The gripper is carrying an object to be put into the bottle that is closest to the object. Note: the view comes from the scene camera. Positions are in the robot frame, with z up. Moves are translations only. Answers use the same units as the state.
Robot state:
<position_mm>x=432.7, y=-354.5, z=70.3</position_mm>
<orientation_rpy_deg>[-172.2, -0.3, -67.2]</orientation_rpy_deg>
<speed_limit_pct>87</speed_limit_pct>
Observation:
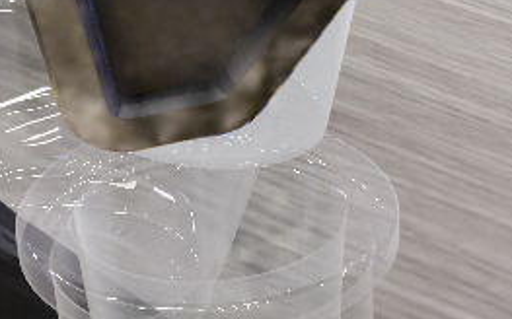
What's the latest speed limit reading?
87%

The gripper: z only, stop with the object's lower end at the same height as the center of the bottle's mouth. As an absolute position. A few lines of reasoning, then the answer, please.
Now at x=432.7, y=-354.5, z=70.3
Move by x=0.0, y=0.0, z=-9.8
x: 432.7 + 0.0 = 432.7
y: -354.5 + 0.0 = -354.5
z: 70.3 - 9.8 = 60.5
Answer: x=432.7, y=-354.5, z=60.5
